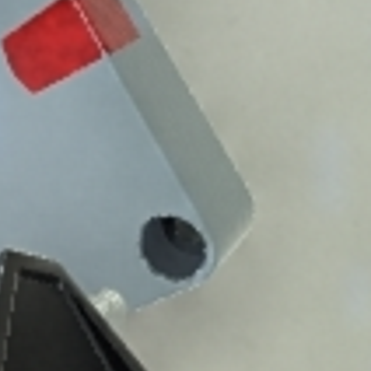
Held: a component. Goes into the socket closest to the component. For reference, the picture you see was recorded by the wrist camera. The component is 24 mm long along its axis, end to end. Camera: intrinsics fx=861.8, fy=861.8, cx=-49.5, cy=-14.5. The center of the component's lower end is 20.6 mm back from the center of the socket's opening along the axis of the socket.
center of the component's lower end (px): [112, 306]
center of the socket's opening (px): [171, 248]
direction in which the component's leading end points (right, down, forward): [0.63, 0.00, 0.78]
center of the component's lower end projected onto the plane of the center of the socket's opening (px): [168, 245]
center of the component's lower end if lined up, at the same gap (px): [117, 309]

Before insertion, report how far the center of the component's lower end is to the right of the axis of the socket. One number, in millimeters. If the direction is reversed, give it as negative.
-0.4

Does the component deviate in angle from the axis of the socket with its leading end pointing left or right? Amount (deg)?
Hard to tell from this view: probably between 15° left and 35° right. A closer look or another angle would help.

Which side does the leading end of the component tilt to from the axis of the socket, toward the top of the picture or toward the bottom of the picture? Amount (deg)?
Can't tell exactly from this view: probably between 17° up and 34° down. I'd look again from closer, or from another side.
